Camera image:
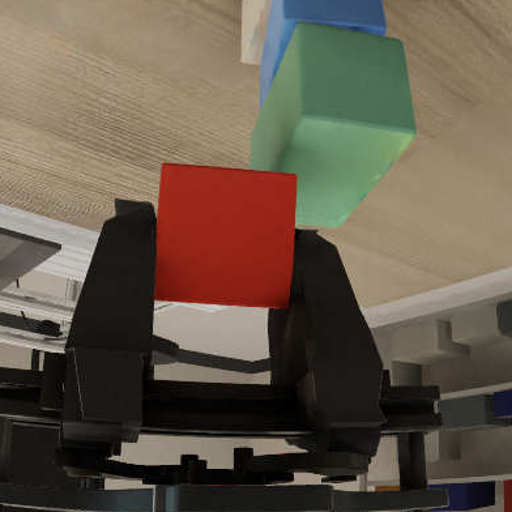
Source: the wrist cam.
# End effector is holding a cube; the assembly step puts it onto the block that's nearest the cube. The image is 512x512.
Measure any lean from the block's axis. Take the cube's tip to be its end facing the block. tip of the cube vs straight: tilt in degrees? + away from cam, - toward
-16°
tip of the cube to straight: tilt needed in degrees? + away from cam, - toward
+16°
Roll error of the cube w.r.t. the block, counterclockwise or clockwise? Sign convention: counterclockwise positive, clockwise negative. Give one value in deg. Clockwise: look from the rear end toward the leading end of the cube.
2
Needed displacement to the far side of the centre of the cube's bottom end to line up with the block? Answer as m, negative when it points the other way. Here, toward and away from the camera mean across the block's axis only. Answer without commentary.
0.0145
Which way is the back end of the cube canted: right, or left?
It's canted left.
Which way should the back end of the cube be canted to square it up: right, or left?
It should be canted right.
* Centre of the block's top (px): (324, 184)
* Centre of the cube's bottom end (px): (222, 180)
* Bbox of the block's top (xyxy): [247, 118, 421, 230]
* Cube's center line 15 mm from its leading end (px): (218, 242)
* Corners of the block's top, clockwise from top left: (301, 118), (421, 136), (339, 230), (247, 221)
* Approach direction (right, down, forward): [0.03, -0.92, 0.39]
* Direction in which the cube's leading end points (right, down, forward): [0.06, -0.99, 0.13]
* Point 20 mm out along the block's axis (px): (326, 255)
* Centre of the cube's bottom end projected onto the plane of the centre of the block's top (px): (223, 157)
